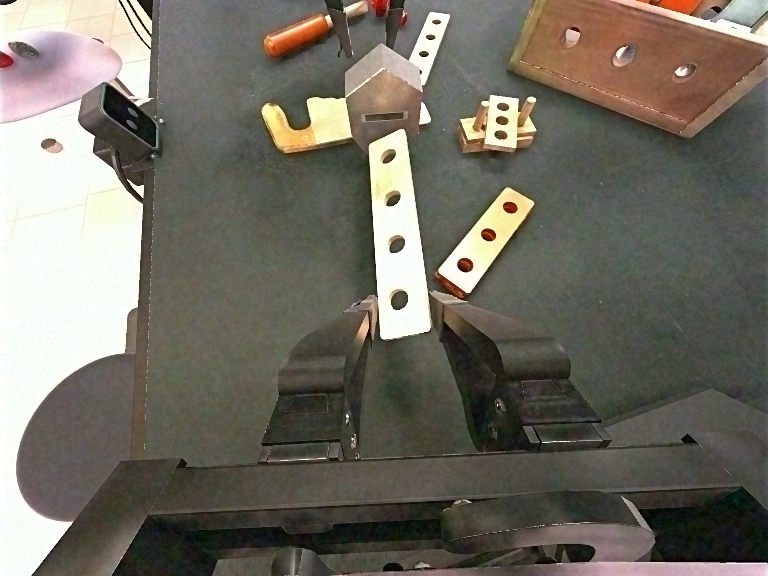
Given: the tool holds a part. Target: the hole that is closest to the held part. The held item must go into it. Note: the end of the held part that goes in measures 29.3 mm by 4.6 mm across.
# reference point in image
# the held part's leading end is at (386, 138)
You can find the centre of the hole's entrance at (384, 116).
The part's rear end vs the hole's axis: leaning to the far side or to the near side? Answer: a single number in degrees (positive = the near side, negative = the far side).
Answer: 0.4
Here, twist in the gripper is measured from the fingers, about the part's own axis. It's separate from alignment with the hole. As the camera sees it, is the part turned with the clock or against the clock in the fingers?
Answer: against
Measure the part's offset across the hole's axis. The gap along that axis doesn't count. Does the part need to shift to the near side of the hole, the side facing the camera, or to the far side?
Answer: near
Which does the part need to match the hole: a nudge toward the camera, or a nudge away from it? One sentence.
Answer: It needs a nudge toward the camera.
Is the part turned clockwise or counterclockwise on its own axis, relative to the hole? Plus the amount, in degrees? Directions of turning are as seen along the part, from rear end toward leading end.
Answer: counterclockwise, 23.3°
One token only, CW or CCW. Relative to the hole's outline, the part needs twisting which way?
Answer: CW
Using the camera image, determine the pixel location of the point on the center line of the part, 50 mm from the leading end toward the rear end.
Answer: (392, 191)
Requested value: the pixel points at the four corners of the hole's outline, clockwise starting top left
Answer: (364, 114), (404, 112), (403, 118), (365, 121)
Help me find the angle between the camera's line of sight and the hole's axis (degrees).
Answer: 35.3°
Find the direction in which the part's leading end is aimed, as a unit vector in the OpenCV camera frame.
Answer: [-0.07, -0.93, 0.35]
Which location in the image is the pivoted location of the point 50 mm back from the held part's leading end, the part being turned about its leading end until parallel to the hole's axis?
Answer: (391, 191)
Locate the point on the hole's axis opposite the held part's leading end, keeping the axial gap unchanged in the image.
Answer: (386, 134)
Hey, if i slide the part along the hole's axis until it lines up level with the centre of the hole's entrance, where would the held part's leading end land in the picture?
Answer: (385, 120)
